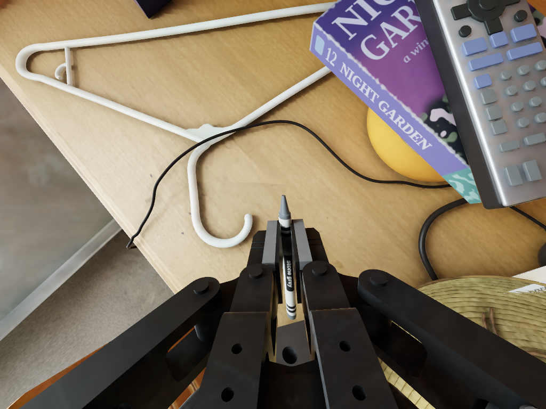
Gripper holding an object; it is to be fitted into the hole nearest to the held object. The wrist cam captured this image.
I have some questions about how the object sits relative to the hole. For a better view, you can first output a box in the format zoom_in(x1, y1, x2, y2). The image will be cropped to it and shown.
zoom_in(240, 270, 360, 390)
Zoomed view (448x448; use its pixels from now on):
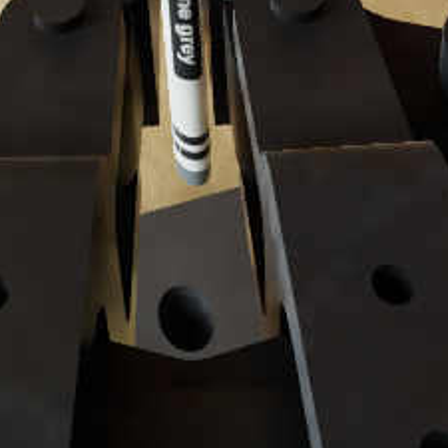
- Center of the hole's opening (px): [185, 317]
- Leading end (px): [193, 169]
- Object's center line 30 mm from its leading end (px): [185, 47]
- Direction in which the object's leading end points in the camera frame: [0.09, 0.88, 0.47]

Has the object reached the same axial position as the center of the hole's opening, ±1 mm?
No
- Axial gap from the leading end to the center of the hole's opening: 25 mm
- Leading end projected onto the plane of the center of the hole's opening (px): [201, 268]

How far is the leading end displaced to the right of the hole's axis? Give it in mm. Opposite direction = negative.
3

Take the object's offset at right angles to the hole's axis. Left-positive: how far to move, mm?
3 mm

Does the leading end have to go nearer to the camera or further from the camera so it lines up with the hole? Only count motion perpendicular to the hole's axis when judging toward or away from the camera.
Nearer

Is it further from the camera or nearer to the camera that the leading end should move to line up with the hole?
Nearer

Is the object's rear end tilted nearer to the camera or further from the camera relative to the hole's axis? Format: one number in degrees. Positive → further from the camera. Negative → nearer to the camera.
-6.3
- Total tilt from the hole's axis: 6.3°
